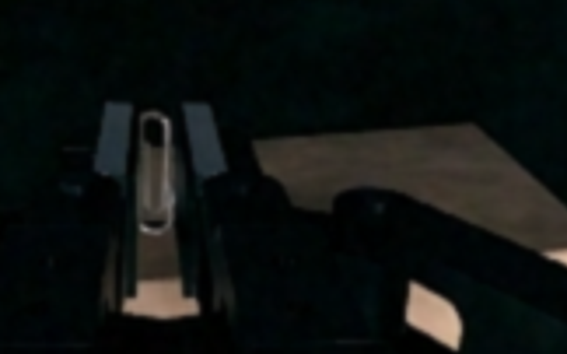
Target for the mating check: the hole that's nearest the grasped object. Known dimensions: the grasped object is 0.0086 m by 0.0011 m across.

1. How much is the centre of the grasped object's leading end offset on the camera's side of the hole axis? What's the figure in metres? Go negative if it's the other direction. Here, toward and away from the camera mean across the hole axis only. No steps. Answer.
0.007
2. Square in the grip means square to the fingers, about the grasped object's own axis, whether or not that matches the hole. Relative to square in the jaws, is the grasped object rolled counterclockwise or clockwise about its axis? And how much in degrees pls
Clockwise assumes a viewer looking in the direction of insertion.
Hard to tell from this view: probably between 43° clockwise and 2° clockwise. I'd look again from closer, or from another side.
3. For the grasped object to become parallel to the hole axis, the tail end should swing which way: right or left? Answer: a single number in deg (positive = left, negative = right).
6
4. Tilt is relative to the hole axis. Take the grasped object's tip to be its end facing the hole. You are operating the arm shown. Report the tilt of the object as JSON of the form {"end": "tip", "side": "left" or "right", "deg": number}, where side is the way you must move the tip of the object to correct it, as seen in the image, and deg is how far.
{"end": "tip", "side": "right", "deg": 6}
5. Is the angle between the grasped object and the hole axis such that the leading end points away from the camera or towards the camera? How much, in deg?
Away, 12°
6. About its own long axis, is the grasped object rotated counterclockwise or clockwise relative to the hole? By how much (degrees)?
Can't tell exactly from this view: somewhere between 18° clockwise and 22° counterclockwise. A closer look or another angle would help.
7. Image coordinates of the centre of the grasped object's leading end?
(152, 233)
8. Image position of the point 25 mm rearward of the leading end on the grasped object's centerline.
(156, 130)
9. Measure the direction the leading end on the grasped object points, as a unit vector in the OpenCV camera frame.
[-0.04, 0.85, 0.52]
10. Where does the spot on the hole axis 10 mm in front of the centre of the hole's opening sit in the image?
(151, 182)
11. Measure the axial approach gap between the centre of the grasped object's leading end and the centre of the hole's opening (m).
0.001 m
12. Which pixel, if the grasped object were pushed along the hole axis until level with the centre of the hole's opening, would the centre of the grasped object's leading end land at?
(153, 239)
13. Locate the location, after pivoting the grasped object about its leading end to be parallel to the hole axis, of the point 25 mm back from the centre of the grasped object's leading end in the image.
(141, 120)
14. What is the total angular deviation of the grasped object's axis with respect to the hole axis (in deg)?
13°
